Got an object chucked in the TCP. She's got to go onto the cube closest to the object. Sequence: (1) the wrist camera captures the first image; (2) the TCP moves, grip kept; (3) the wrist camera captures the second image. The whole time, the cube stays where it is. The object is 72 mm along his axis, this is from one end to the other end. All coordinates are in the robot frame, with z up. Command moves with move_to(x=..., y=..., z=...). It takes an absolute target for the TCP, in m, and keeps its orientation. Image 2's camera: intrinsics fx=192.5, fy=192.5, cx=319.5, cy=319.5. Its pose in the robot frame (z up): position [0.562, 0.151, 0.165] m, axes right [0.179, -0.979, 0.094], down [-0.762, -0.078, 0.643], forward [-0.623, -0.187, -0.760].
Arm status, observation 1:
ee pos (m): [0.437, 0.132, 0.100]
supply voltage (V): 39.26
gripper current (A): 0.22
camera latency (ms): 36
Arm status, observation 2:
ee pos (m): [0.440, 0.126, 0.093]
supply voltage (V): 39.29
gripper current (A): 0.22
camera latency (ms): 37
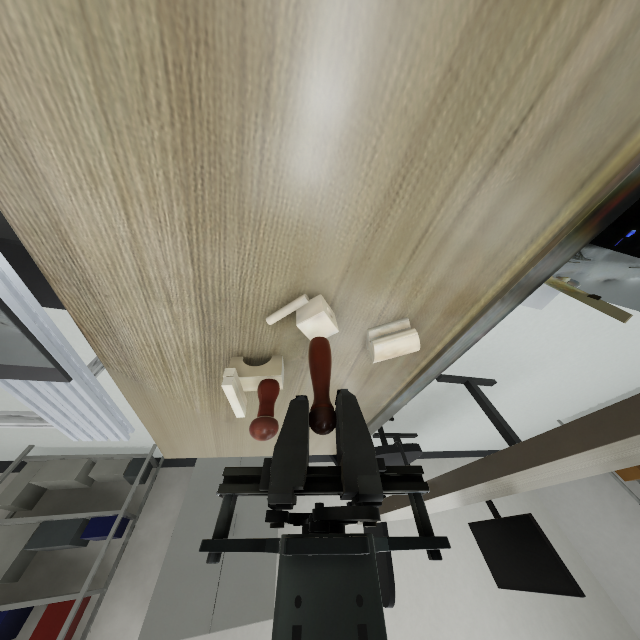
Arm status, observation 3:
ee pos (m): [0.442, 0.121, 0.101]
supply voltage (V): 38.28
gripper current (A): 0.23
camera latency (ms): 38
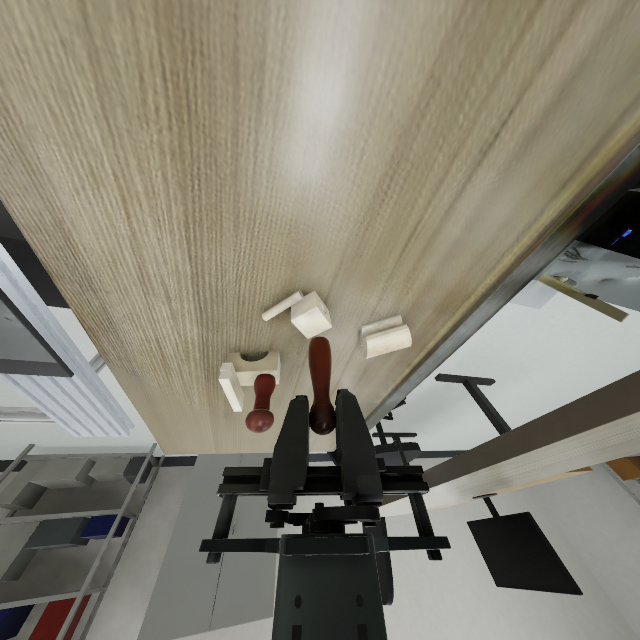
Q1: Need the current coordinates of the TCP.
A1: [0.442, 0.121, 0.101]
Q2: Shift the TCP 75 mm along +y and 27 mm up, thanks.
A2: move_to(x=0.442, y=0.196, z=0.128)
